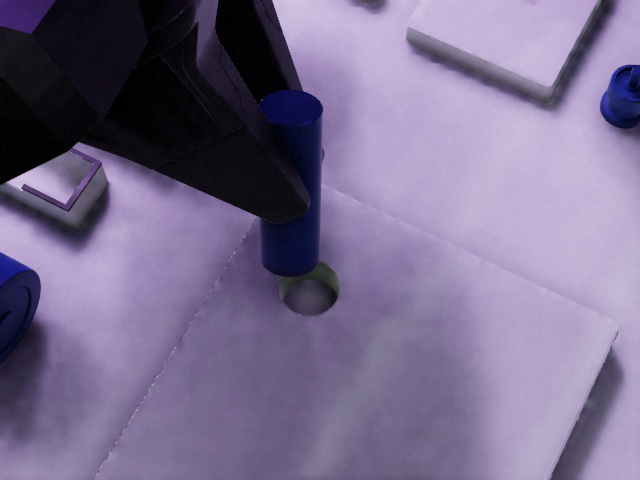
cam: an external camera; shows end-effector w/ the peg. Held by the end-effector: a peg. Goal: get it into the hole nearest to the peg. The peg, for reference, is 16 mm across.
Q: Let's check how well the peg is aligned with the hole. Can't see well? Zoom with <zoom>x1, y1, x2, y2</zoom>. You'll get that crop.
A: <zoom>190, 50, 530, 390</zoom>
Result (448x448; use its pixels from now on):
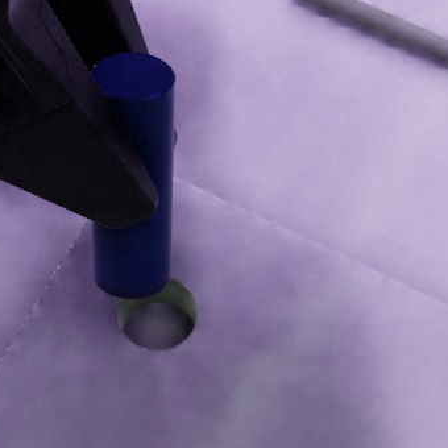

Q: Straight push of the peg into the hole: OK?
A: No. Swing the peg's upper end 3° left and 24° to the near side, pivoting on its lower end. Move the peg 4.7 mm right and 2.1 mm to the near side. Then push it straight in.

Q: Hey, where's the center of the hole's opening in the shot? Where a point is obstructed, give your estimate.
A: [157, 313]

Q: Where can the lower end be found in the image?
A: [132, 274]

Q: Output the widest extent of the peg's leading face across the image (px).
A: 79 px

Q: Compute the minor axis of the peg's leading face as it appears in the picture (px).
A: 51 px

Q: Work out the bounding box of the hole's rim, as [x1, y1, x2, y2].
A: [118, 277, 197, 349]

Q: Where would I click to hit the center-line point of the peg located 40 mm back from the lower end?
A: [132, 114]

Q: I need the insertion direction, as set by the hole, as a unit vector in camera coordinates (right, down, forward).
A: [0.02, 0.43, 0.90]

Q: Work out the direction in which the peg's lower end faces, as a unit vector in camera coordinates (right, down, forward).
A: [-0.02, 0.76, 0.65]

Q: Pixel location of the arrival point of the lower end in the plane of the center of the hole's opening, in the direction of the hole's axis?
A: [134, 305]
